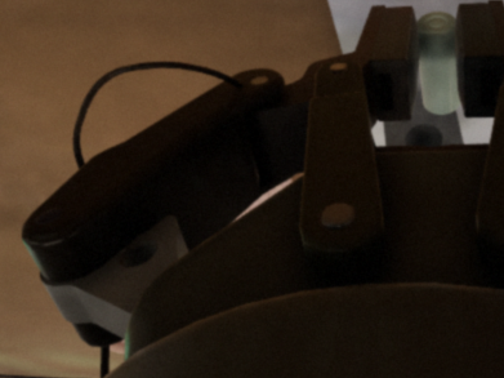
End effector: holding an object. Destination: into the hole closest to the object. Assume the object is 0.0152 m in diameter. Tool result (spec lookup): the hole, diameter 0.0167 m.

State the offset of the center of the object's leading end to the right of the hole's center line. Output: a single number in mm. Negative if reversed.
9.0
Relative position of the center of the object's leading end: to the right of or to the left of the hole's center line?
Right
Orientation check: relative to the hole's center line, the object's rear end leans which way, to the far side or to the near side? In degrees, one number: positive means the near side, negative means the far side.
-7
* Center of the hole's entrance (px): (423, 139)
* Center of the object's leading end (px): (441, 101)
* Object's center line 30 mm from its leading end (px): (437, 42)
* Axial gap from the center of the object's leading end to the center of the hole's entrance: 26.3 mm
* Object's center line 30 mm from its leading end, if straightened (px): (438, 48)
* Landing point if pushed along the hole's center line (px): (444, 138)
